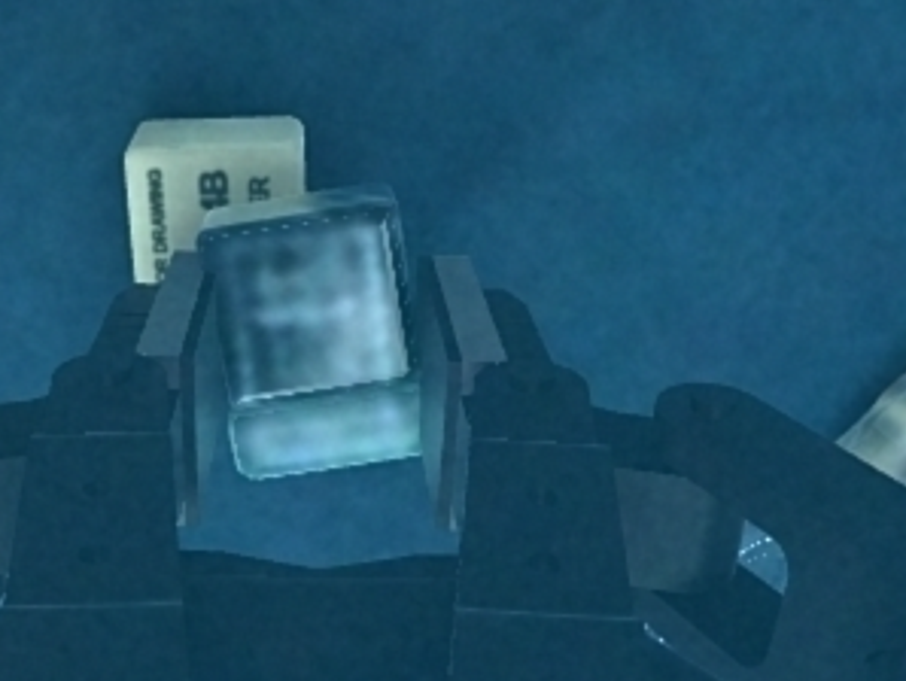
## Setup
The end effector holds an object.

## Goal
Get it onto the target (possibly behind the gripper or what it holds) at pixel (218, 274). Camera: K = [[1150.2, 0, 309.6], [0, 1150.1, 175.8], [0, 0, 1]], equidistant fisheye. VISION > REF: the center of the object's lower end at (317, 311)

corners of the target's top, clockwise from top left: (123, 150), (300, 146), (308, 388), (145, 390)
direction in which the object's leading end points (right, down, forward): [0.01, -0.18, 0.98]
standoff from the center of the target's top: 6.1 mm
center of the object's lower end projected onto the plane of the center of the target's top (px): (317, 293)

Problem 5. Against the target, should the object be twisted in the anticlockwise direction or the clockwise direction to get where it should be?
clockwise

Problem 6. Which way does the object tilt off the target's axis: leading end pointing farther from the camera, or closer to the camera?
farther

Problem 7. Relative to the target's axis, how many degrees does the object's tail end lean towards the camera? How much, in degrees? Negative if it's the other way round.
+9

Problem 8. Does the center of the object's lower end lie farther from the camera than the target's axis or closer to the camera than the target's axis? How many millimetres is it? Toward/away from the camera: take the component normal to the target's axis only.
1.7 mm farther

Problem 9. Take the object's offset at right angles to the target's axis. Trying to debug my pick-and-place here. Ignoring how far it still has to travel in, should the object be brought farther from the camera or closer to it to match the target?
Closer

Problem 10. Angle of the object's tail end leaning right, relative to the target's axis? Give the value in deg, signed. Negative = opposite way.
-1

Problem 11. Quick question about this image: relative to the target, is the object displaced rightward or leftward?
It's displaced rightward.

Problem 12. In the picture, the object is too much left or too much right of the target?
Too much right
